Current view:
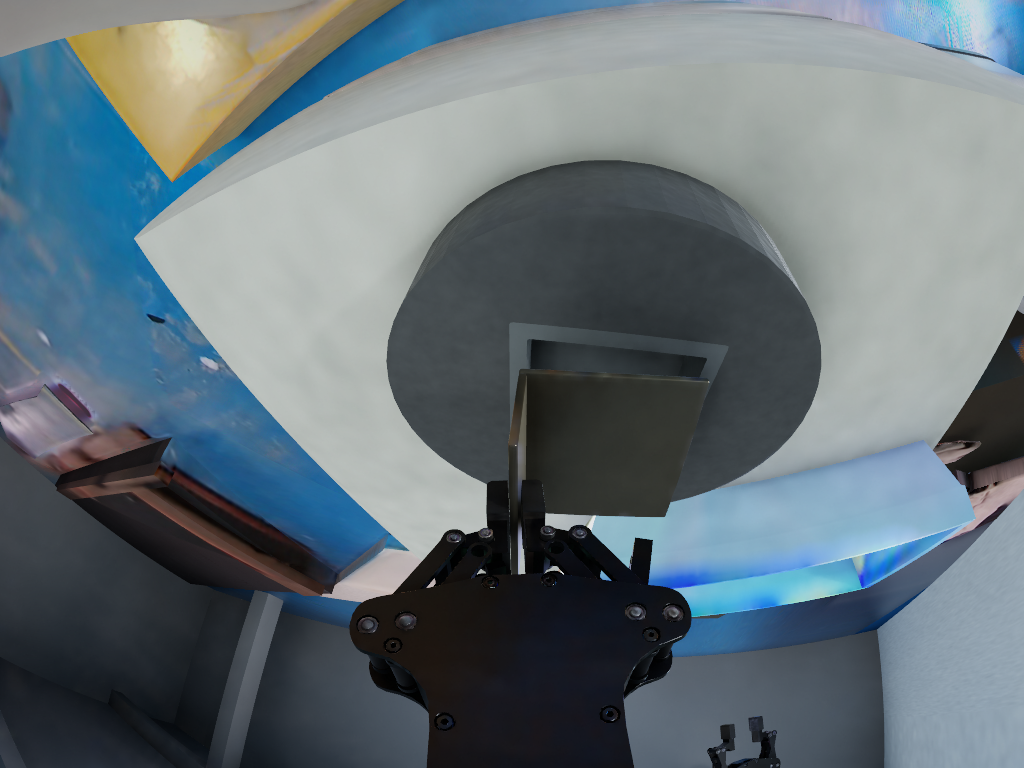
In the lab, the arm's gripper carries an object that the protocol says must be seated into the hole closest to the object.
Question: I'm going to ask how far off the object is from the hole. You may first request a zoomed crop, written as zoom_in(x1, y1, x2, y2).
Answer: zoom_in(370, 120, 830, 580)
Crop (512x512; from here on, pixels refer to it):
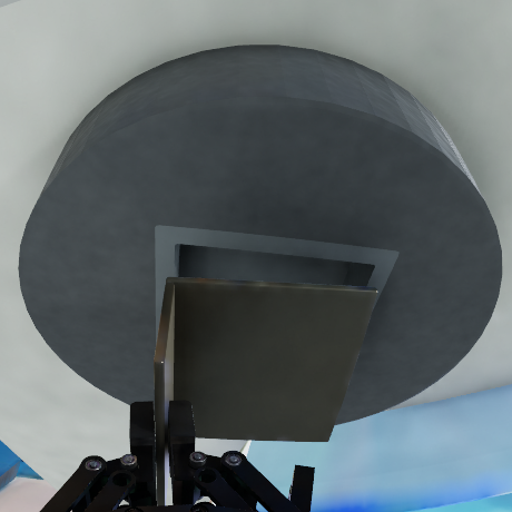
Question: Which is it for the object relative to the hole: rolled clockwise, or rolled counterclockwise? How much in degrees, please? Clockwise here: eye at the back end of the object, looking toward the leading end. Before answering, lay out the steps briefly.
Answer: Across its leading end, its midline runs from (166, 364) to (350, 372)
Matched to the hole, that would run from (166, 362) to (350, 374)
So it's rolled about 2° counterclockwise
Answer: counterclockwise, 2°
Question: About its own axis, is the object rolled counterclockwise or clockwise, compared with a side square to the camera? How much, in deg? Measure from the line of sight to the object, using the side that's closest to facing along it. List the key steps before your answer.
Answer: Across its leading end, its midline runs from (166, 364) to (350, 372)
Square to the camera, that would run from (167, 376) to (353, 360)
So it's rolled about 10° clockwise
Answer: clockwise, 10°
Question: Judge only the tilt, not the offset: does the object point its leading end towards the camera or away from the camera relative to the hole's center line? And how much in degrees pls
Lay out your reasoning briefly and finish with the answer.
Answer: If it were straight, the object would be seen about 57° from end-on
It's seen about 45° from end-on
Its back end leans 57 - 45 = 12° towards the camera, so its leading end points away from the camera
Answer: away, 12°
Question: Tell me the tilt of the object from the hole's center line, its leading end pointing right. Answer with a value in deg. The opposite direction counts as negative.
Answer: -4
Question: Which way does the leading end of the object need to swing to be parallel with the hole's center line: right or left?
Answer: right
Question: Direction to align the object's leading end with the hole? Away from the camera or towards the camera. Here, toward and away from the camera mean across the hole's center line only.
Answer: away
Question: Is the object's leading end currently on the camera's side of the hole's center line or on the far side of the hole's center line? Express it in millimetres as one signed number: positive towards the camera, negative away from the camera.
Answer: 9.2
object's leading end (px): (260, 369)
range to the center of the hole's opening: 21.3 cm
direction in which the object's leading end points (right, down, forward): [0.10, -0.59, 0.80]
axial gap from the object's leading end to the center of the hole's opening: 27.7 mm
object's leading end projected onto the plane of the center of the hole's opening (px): (261, 311)
